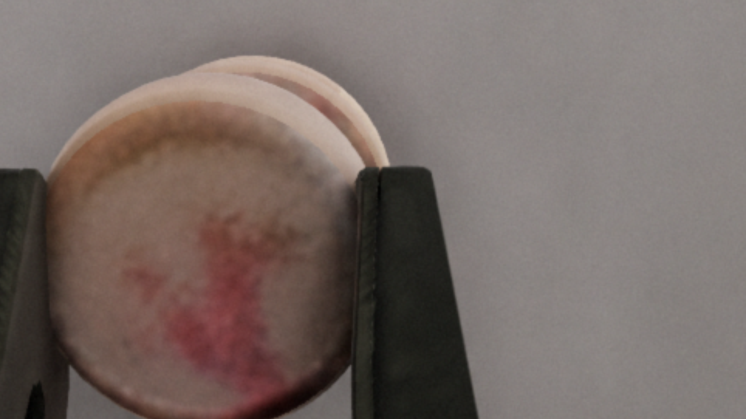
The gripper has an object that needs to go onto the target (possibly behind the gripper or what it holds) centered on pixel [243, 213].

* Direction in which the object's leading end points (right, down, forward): [0.17, -0.17, 0.97]
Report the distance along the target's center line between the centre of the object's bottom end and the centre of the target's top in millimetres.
Hard to tell when looking along the axis: about 7 to 24 mm. A look from the side would settle it.
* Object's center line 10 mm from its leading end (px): (200, 270)
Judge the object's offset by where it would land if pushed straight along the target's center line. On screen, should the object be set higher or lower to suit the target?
lower
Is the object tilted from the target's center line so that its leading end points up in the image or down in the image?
Up
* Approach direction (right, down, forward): [0.10, -0.02, 0.99]
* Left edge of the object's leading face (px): (51, 226)
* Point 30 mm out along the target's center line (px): (236, 264)
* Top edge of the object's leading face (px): (212, 68)
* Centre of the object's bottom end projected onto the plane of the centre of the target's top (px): (221, 201)
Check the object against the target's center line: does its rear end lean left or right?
Left
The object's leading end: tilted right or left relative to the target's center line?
Right
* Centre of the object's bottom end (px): (214, 231)
